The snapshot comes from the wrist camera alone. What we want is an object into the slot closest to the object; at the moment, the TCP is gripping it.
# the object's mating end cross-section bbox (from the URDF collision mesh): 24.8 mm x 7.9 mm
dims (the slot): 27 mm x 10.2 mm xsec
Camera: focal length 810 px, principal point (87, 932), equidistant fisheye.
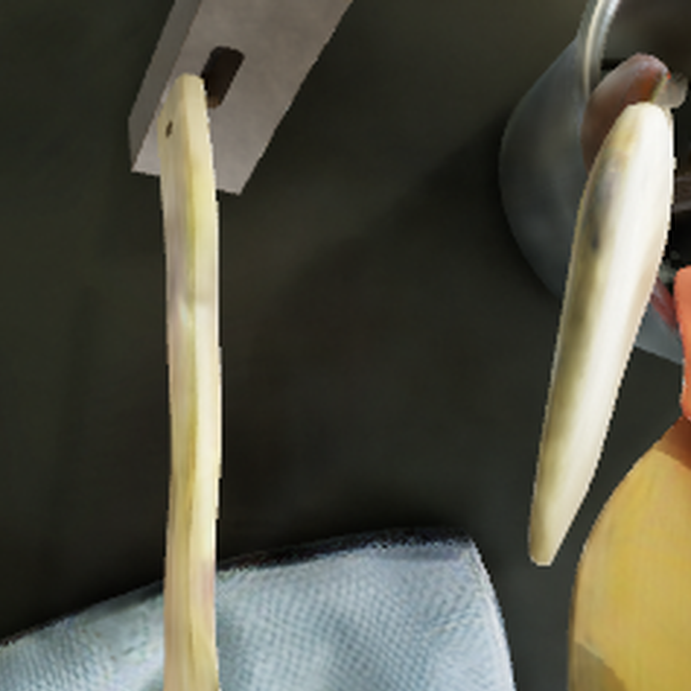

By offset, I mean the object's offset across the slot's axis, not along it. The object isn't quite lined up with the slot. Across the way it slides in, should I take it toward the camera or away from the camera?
away
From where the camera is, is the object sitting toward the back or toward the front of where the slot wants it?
front
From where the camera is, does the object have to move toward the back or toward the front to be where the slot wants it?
back
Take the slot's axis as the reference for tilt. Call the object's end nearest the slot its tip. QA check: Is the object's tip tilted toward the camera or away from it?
The tip is tilted 9° toward the camera.
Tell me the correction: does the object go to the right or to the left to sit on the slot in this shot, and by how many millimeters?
To the right, 12 millimeters
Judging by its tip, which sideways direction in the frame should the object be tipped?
Left
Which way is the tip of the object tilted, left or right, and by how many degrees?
Right, 3 degrees
